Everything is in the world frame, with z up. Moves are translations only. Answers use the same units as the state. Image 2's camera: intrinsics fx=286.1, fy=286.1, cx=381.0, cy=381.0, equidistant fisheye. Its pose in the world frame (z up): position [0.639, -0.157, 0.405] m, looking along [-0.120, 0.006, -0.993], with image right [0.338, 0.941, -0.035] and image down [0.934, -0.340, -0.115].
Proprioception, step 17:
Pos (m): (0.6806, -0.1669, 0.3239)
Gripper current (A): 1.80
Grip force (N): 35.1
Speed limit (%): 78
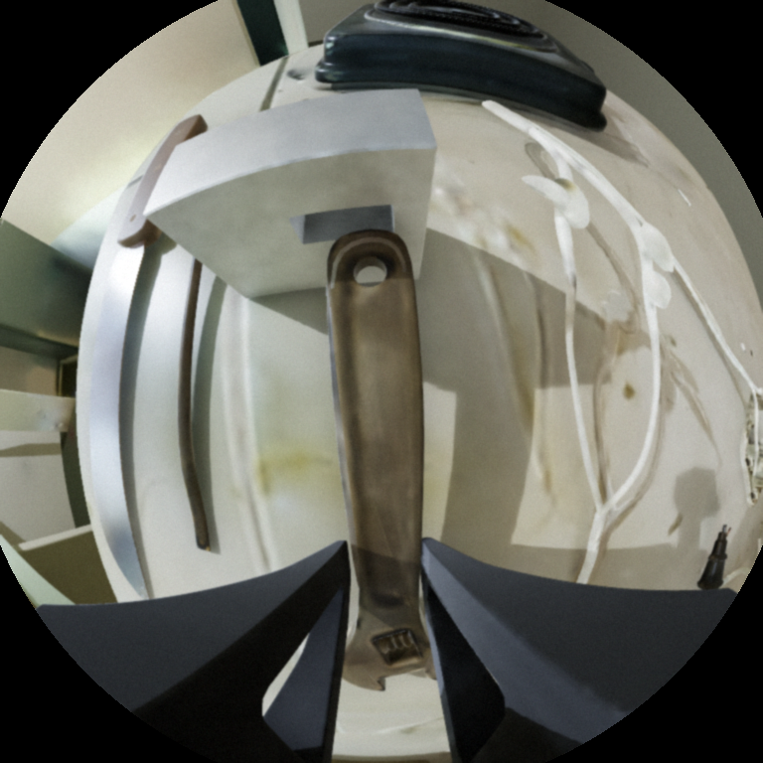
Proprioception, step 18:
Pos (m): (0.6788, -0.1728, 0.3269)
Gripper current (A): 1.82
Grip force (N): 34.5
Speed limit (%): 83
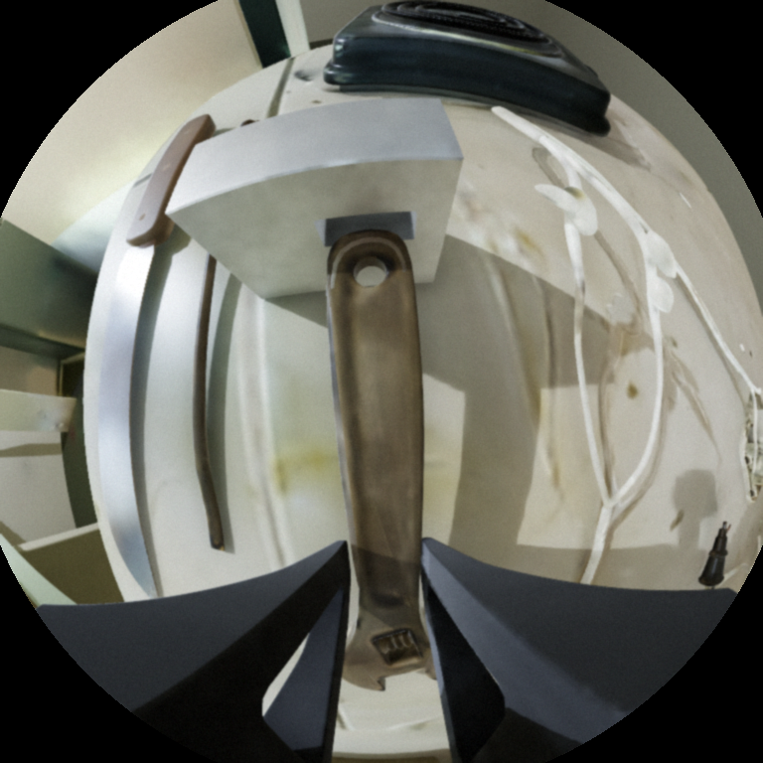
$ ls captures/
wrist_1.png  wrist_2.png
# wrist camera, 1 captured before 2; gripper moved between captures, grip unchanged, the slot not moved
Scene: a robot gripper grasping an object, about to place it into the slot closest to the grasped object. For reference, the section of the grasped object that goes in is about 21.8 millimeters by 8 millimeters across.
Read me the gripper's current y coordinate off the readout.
-0.1728 m
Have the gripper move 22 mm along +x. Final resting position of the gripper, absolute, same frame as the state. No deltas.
(0.7008, -0.1728, 0.3269)
